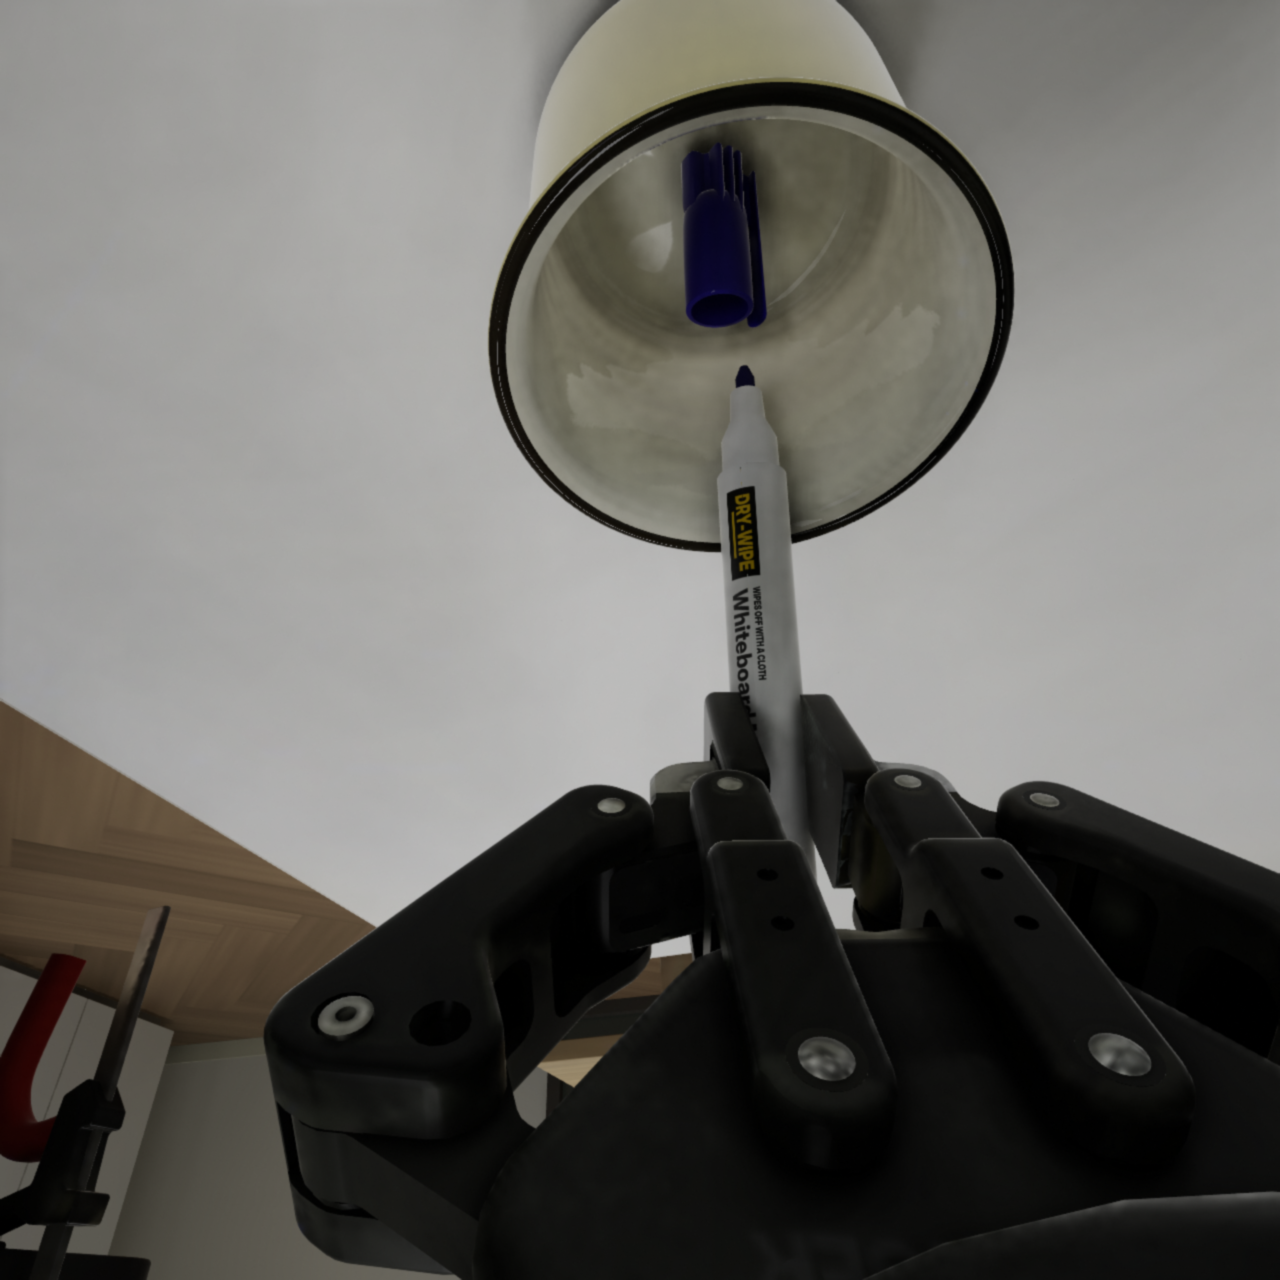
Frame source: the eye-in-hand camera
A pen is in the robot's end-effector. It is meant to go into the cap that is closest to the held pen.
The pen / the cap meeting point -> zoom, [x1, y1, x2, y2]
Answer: [650, 280, 880, 510]
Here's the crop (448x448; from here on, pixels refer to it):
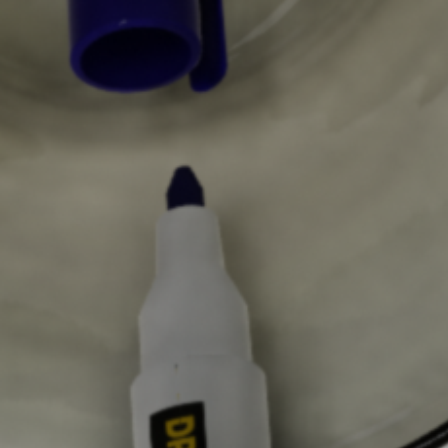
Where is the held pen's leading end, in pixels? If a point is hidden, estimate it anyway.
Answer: (183, 167)
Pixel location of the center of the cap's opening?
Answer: (135, 58)
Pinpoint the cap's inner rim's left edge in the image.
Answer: (79, 64)
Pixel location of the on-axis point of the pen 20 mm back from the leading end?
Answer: (193, 318)
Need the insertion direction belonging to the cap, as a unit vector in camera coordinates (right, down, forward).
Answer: [-0.03, -0.99, 0.17]
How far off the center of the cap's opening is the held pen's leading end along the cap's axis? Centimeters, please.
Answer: 1.31 cm
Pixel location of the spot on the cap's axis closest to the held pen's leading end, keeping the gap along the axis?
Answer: (140, 161)
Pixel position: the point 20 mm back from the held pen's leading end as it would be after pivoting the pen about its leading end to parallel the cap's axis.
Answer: (192, 327)
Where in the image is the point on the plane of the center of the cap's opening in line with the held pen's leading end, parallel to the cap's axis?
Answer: (177, 64)
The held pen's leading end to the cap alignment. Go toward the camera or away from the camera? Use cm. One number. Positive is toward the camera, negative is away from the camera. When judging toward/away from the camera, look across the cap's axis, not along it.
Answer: +0.23
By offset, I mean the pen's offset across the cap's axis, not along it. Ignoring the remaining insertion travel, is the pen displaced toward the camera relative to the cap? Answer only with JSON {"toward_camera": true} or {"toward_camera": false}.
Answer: {"toward_camera": false}
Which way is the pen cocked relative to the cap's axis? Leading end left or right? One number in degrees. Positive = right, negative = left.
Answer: 0
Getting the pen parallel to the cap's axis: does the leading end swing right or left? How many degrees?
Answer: 0°
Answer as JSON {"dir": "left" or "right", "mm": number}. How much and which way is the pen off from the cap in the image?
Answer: {"dir": "right", "mm": 4.9}
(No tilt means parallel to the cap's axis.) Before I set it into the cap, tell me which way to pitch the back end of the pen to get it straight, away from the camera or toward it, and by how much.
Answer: Away from the camera by 7°
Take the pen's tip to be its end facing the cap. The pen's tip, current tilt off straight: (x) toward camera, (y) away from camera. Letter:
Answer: y
